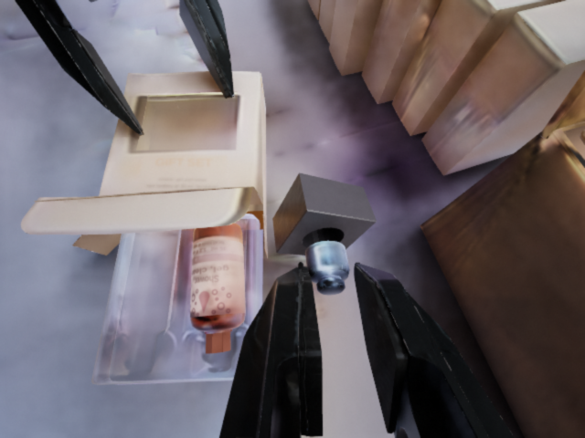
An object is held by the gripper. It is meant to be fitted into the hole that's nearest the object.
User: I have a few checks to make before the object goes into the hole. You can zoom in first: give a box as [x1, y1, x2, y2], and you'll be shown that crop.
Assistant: [230, 200, 350, 320]
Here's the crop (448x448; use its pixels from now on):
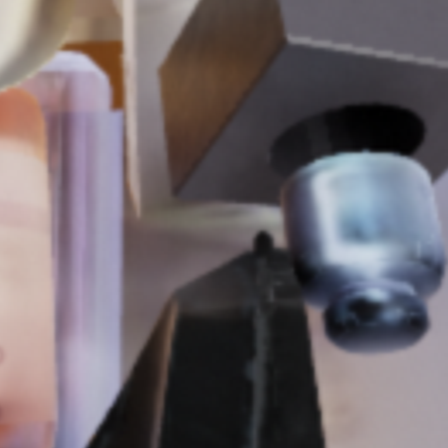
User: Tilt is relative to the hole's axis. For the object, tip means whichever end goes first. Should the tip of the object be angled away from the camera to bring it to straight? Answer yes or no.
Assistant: no
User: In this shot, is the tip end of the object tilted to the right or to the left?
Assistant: It's tilted to the right.
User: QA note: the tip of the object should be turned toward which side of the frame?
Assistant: Left
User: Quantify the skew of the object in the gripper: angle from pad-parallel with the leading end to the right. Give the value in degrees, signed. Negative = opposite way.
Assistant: -4
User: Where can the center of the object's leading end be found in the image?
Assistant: (354, 189)
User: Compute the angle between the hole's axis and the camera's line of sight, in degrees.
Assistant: 60
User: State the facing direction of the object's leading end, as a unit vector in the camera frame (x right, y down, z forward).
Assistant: [-0.06, -0.79, 0.61]
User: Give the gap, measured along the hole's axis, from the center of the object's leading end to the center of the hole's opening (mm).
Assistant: 6.4
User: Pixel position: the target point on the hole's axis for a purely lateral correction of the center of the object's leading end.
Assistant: (357, 192)
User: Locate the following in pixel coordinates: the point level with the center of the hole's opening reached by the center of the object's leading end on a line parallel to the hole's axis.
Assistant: (343, 143)
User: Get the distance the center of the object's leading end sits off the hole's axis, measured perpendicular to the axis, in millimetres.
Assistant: 1.0
